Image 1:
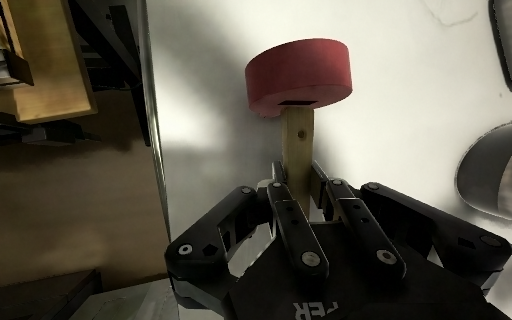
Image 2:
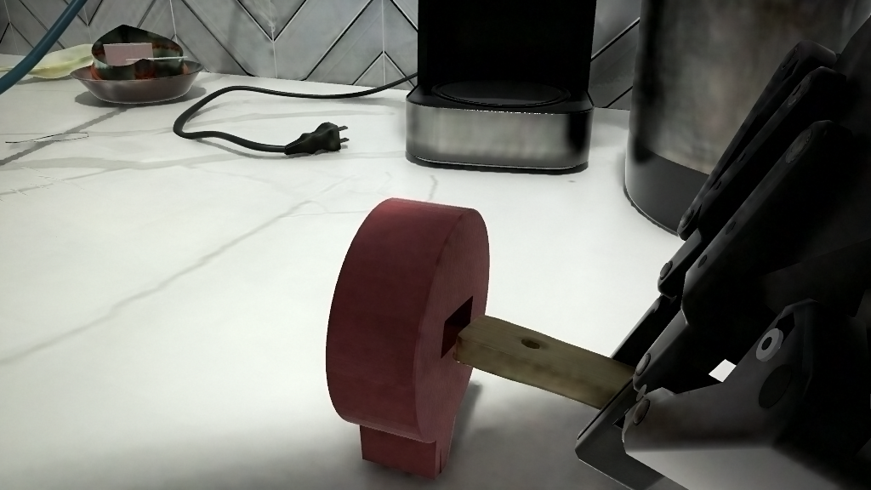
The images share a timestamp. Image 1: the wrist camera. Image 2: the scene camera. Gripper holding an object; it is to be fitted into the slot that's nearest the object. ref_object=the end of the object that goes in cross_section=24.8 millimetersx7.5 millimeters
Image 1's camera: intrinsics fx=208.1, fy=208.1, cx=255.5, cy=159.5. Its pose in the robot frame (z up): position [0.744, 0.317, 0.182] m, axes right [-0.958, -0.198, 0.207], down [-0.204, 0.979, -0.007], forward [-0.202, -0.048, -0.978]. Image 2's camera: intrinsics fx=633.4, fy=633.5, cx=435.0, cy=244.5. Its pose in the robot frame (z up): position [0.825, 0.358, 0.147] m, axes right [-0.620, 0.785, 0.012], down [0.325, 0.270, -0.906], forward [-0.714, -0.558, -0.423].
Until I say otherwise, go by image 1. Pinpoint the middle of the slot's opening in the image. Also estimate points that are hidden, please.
x=298, y=102
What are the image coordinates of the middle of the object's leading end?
x=297, y=107
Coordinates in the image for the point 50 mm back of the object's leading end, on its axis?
x=298, y=176
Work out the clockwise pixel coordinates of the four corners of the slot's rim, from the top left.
x=276, y=105, x=285, y=100, x=319, y=100, x=309, y=105
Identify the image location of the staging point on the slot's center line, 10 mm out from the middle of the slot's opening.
x=299, y=117
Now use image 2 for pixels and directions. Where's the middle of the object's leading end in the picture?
x=465, y=334
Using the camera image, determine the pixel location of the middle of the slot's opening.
x=457, y=324
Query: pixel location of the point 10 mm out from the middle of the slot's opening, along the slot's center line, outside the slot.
x=490, y=331
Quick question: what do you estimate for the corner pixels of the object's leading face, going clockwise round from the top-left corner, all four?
x=455, y=335, x=479, y=312, x=475, y=334, x=449, y=359
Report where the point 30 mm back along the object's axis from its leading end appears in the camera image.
x=563, y=366
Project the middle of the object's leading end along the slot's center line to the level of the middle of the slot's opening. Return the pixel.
x=458, y=333
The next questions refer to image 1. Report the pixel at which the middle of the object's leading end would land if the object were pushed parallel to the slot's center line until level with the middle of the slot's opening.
x=297, y=104
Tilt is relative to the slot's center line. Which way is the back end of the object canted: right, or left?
It's canted left.
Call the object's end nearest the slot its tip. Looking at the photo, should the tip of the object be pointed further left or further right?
It should be pointed further left.
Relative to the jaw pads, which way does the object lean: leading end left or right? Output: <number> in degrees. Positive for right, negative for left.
-1
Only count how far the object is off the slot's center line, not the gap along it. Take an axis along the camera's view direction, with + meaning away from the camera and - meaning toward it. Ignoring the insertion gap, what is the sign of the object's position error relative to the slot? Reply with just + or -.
+
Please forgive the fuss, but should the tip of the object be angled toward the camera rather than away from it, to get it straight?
No
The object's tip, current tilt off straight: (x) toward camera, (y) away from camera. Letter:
x
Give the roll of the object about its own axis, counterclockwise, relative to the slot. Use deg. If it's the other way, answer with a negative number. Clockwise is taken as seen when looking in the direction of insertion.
-1
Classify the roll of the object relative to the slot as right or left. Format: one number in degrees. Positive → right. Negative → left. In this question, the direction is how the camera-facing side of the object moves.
+1
